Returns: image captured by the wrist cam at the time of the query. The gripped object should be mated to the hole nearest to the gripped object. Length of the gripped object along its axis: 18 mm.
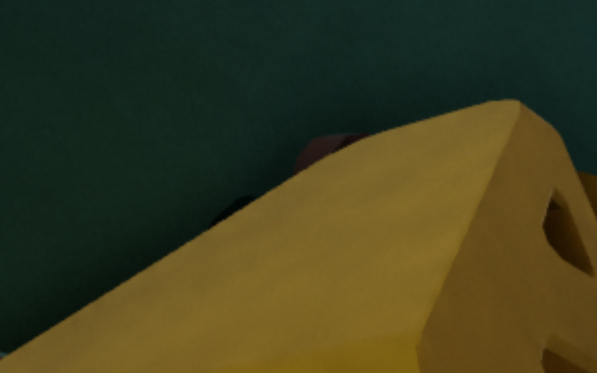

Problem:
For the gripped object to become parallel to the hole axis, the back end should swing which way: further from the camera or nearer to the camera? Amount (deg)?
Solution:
7° nearer

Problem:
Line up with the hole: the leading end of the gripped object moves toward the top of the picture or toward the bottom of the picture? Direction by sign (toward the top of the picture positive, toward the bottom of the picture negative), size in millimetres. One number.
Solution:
-5.9

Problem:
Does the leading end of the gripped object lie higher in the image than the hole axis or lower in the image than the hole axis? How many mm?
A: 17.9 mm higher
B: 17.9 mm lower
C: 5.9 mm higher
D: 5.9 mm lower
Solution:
C

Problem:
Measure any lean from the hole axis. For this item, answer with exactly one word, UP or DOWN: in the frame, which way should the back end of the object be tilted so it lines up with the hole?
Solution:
DOWN

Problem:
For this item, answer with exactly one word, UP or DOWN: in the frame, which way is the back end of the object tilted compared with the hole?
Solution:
UP

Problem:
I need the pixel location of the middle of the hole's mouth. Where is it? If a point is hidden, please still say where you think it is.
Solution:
(254,262)

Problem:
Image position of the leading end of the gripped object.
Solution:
(330,194)

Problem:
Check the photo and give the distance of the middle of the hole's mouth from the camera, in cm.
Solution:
10.2 cm

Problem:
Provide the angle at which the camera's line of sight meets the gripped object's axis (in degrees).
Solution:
48

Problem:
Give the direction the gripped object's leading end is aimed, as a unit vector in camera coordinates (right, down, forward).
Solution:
[-0.80, 0.11, 0.59]

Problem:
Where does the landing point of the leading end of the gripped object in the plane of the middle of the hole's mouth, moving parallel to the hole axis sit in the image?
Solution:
(279,183)
